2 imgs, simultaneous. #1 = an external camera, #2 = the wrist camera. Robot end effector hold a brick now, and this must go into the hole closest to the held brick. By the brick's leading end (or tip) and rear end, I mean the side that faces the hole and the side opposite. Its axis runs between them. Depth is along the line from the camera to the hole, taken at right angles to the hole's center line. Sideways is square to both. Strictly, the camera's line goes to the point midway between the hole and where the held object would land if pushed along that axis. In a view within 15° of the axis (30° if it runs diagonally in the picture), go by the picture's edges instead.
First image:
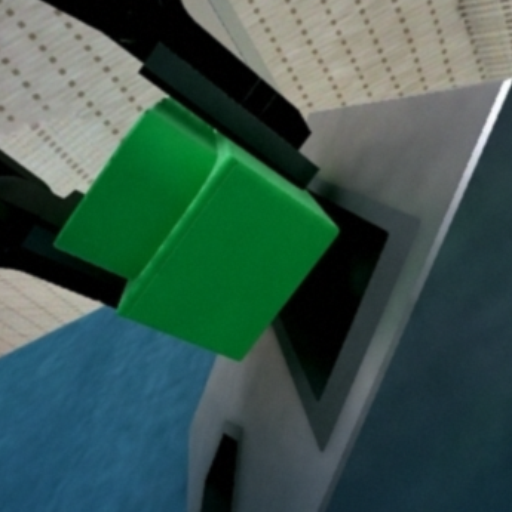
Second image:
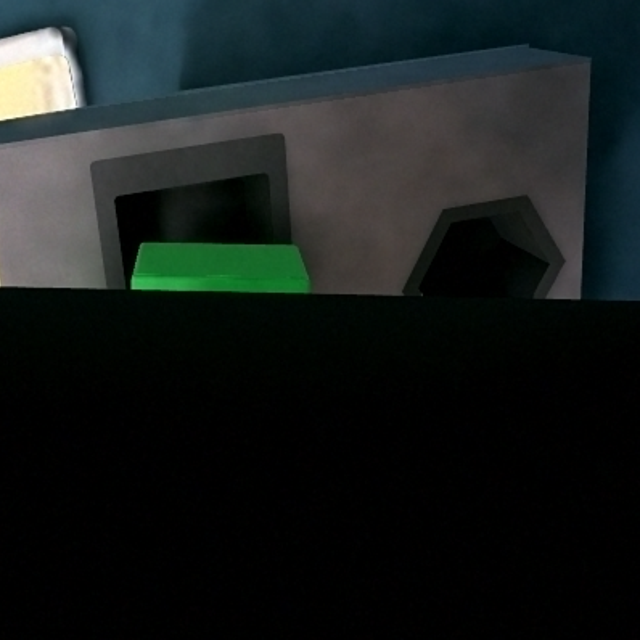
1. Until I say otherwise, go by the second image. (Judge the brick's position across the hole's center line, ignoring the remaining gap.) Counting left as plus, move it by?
-5 mm
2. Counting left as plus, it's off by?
5 mm
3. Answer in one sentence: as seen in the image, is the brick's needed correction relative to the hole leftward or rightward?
Its needed correction is rightward.
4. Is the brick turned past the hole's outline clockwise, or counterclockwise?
clockwise
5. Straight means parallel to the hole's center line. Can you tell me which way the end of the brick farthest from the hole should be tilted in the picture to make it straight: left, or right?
Right
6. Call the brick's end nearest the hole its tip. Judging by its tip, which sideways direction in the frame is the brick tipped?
Right
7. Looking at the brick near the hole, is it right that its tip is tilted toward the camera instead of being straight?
No
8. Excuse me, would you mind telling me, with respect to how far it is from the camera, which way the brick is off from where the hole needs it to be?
Too far from the camera
